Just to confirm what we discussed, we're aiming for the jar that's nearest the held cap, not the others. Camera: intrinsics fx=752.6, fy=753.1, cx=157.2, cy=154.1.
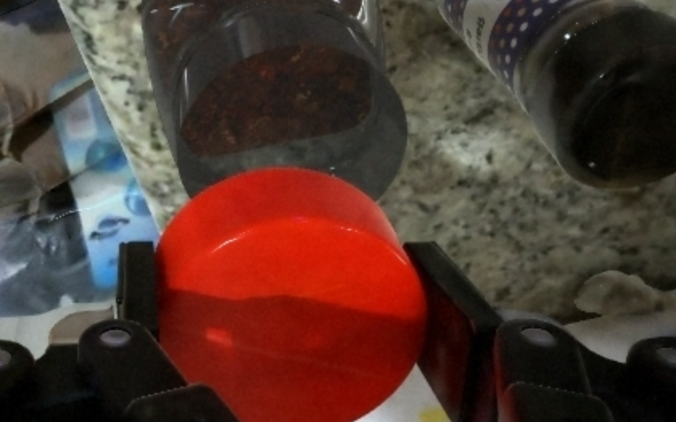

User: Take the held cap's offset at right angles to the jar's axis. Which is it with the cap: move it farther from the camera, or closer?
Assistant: Move it closer to the camera, 23.8 mm.
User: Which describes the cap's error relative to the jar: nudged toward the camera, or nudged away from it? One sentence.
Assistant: It's nudged away from the camera.
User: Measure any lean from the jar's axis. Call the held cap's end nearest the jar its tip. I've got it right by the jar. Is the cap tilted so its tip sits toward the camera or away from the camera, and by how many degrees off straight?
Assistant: Tip away from the camera, 6°
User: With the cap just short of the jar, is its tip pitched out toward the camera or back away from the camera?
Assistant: Back away from the camera
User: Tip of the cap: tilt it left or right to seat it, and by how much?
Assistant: Right by 2°
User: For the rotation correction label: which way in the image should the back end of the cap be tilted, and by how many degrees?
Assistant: Left, 2°
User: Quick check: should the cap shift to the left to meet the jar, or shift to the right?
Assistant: It should shift to the right.
